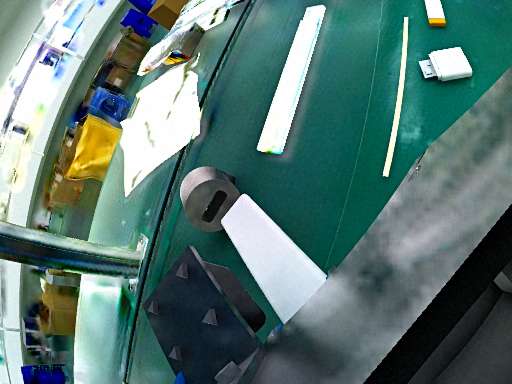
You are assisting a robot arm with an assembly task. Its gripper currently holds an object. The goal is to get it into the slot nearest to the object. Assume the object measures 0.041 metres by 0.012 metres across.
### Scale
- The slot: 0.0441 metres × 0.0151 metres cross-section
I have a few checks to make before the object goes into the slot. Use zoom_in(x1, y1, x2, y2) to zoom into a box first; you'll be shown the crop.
zoom_in(140, 120, 320, 300)
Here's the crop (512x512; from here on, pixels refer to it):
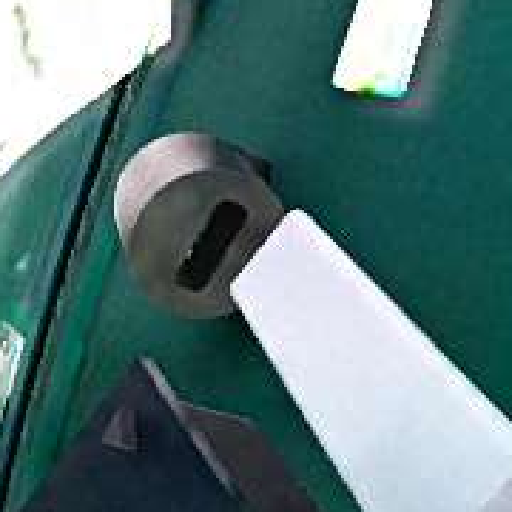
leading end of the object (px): (271, 256)
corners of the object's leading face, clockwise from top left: (294, 205), (317, 222), (249, 305), (225, 291)
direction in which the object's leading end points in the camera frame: [-0.38, -0.35, 0.86]
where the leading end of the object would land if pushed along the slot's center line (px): (240, 214)
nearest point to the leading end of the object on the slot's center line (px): (237, 292)

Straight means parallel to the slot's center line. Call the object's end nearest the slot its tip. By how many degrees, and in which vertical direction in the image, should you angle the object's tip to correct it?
2° up

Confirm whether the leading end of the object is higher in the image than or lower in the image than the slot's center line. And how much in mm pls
12.5 mm higher

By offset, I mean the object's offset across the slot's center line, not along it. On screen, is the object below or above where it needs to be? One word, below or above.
above

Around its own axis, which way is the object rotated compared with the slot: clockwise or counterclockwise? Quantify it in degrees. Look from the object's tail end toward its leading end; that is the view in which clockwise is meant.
8 deg clockwise

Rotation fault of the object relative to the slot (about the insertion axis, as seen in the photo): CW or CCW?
CW
